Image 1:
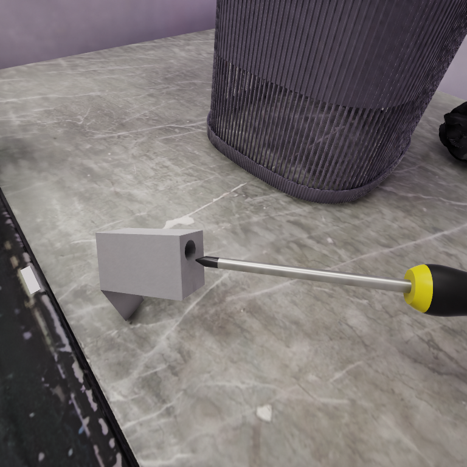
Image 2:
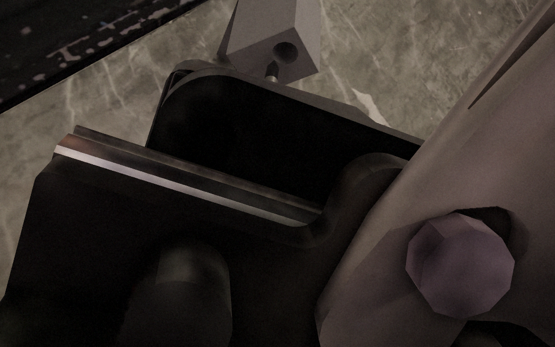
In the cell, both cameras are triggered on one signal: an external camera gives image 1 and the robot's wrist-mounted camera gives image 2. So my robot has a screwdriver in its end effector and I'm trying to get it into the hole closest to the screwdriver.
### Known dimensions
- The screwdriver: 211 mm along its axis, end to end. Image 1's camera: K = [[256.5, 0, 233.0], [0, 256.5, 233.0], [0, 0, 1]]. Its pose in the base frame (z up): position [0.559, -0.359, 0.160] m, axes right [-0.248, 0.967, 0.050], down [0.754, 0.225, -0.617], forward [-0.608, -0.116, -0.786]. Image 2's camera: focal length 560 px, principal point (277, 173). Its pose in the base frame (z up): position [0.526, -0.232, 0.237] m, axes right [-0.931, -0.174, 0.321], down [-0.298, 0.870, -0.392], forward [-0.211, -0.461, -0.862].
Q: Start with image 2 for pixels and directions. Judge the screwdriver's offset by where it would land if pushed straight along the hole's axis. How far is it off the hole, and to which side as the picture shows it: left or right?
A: 4.4 mm to the left
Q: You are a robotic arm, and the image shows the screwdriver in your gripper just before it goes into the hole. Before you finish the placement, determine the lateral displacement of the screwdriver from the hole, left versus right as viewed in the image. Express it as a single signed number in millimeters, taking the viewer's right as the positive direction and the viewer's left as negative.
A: -4.4 mm
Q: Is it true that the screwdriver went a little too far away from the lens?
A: Yes
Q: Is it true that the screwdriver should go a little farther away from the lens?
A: No
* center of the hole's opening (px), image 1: (190, 250)
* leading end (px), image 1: (195, 260)
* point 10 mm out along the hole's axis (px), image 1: (206, 251)
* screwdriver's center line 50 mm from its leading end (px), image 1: (287, 271)
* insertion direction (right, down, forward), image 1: [-0.94, -0.03, 0.35]
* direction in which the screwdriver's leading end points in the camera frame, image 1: [-0.95, -0.08, 0.30]
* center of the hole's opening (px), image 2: (285, 53)
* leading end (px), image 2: (274, 60)
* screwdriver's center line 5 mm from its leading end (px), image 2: (273, 67)
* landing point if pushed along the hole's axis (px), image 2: (274, 56)
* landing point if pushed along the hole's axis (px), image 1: (190, 259)
